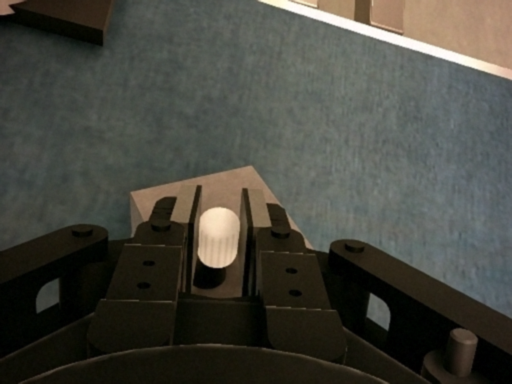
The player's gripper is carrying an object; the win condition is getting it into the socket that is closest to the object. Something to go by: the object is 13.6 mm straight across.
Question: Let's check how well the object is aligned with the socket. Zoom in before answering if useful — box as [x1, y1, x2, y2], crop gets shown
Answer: [150, 210, 270, 330]
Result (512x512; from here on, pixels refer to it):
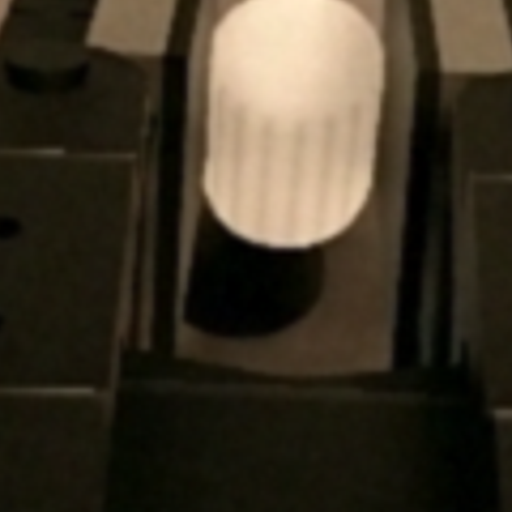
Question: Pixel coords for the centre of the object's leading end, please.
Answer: (285, 186)
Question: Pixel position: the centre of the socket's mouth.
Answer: (238, 268)
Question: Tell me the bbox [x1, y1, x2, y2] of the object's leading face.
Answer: [202, 121, 367, 255]
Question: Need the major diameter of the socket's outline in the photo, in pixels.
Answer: 176 px
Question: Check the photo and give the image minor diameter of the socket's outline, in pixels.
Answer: 134 px
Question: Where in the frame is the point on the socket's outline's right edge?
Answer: (327, 274)
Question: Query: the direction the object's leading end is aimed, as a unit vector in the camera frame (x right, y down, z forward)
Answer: [-0.10, 0.67, 0.73]
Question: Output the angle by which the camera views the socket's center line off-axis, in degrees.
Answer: 41 degrees
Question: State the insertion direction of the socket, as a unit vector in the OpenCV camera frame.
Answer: [-0.11, 0.75, 0.65]
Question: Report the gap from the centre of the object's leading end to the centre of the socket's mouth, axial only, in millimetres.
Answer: 5.8 mm
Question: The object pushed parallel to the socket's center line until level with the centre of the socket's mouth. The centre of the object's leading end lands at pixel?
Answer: (281, 233)
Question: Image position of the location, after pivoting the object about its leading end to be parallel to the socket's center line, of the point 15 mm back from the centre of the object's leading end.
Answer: (297, 56)
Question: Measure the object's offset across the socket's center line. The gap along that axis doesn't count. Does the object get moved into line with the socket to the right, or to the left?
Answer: left
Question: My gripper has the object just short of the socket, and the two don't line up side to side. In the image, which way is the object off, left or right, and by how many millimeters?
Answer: Right, 3.3 mm
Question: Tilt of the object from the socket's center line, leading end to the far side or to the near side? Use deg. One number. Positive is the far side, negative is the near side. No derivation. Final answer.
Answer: +7
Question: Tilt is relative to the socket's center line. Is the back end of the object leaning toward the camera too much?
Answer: Yes
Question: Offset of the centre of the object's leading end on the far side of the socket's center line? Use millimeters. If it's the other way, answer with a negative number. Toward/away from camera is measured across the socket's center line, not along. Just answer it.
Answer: +4.1
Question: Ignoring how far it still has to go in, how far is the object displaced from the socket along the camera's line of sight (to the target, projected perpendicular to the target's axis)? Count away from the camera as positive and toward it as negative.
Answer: +4.1 mm
